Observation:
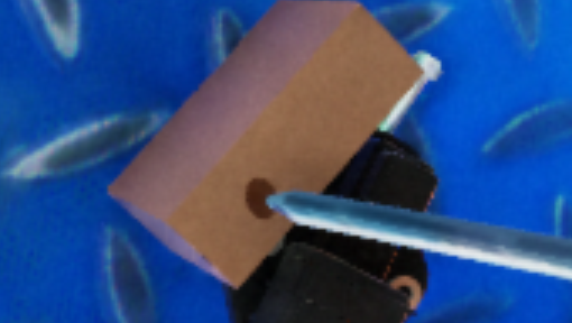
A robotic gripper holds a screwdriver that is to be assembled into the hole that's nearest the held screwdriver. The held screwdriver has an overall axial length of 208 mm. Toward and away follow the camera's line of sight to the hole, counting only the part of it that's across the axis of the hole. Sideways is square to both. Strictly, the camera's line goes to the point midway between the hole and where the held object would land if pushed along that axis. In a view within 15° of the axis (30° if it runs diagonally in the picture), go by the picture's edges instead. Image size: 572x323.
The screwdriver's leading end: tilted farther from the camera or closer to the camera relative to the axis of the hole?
Closer

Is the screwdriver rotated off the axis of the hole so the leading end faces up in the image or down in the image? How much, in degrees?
Down, 4°

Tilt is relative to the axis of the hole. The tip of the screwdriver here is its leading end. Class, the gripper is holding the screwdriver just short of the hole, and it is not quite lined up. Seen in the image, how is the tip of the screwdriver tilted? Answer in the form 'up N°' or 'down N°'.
down 4°

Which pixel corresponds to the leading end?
[271, 201]

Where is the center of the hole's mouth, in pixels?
[261, 198]

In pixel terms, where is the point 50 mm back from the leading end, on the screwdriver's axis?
[461, 247]

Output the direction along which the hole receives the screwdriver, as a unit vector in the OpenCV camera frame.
[-0.36, -0.08, 0.93]

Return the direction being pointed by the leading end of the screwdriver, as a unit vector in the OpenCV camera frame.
[-0.55, -0.07, 0.83]

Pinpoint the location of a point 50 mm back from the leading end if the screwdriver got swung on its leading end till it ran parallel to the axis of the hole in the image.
[396, 251]

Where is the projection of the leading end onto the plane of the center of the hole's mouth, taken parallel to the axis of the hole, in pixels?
[261, 197]
